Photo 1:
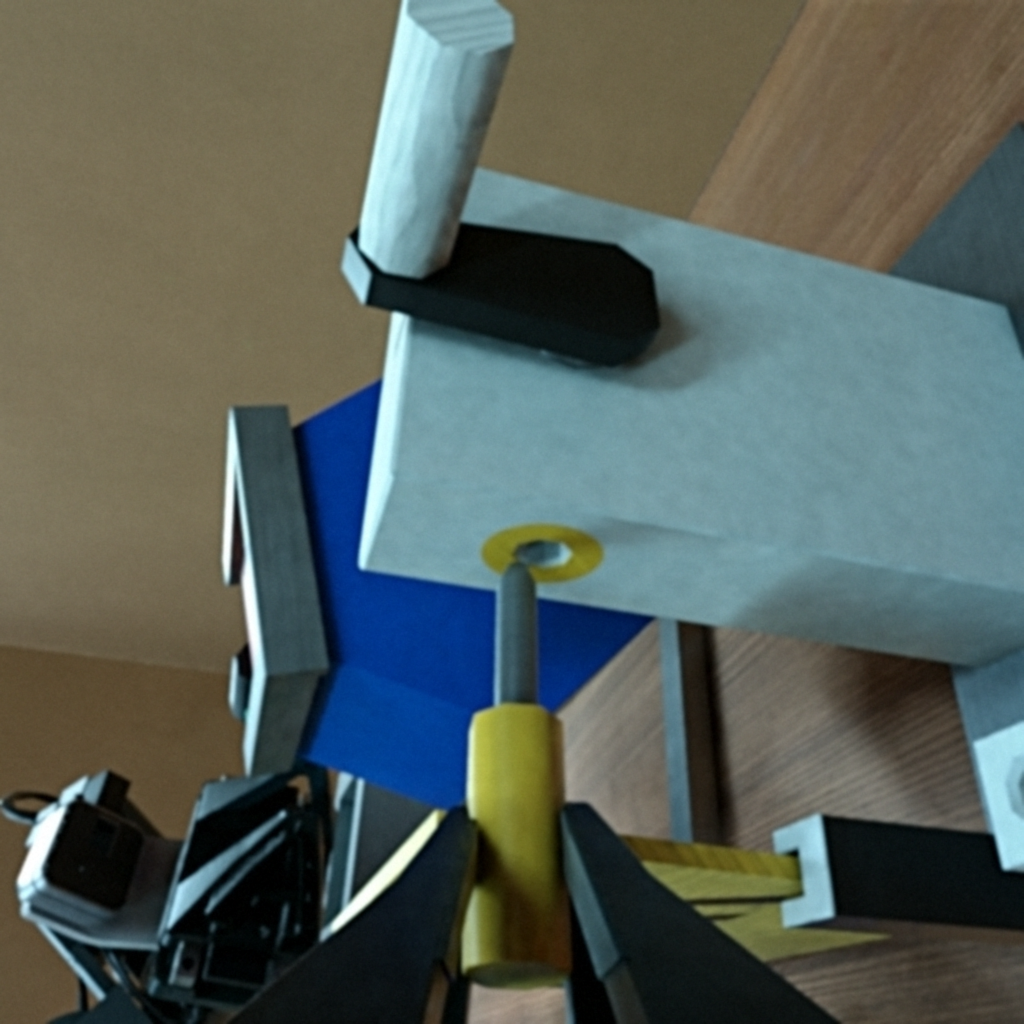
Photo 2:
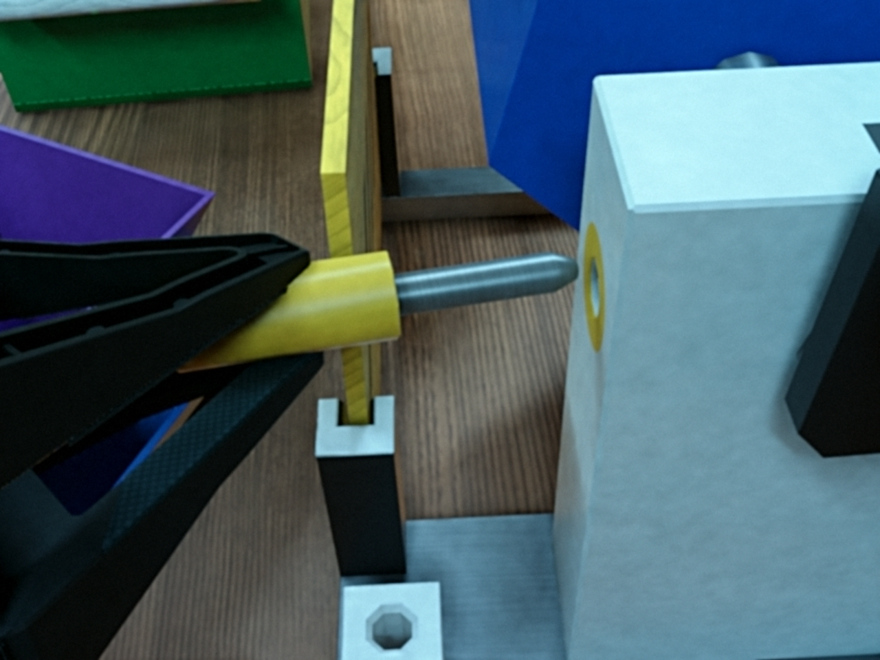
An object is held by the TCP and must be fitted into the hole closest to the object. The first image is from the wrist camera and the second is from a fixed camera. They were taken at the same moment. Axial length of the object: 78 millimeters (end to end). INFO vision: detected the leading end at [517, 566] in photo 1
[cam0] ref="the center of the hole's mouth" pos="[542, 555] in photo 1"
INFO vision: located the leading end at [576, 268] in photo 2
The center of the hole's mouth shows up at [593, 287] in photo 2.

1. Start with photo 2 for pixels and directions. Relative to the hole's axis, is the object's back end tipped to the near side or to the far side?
Near side
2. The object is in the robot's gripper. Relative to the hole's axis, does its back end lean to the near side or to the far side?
Near side
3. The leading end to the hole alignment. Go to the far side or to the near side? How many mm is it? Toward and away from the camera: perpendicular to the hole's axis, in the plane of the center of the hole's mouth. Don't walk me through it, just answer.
Far side, 3.9 mm
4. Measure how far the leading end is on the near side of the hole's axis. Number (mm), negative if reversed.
3.9
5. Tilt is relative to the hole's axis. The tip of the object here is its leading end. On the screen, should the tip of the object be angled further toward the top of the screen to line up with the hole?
No
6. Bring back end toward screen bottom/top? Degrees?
Toward screen top, 5°
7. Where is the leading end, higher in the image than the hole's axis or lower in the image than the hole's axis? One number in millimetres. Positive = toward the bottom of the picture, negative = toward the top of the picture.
-3.8
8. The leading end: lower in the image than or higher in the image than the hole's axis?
Higher
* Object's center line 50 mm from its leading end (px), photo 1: [516, 798]
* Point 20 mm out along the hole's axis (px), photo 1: [540, 642]
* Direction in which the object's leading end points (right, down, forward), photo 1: [0.01, -0.75, 0.66]
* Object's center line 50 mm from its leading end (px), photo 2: [320, 306]
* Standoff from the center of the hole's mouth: 3.8 mm
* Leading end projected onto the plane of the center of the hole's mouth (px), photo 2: [596, 267]
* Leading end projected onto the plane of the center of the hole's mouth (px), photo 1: [517, 550]
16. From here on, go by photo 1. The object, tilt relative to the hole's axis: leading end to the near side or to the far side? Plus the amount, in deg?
Far side, 9°
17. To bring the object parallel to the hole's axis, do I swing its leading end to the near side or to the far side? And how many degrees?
Near side, 9°
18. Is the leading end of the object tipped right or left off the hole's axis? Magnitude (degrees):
Left, 1°
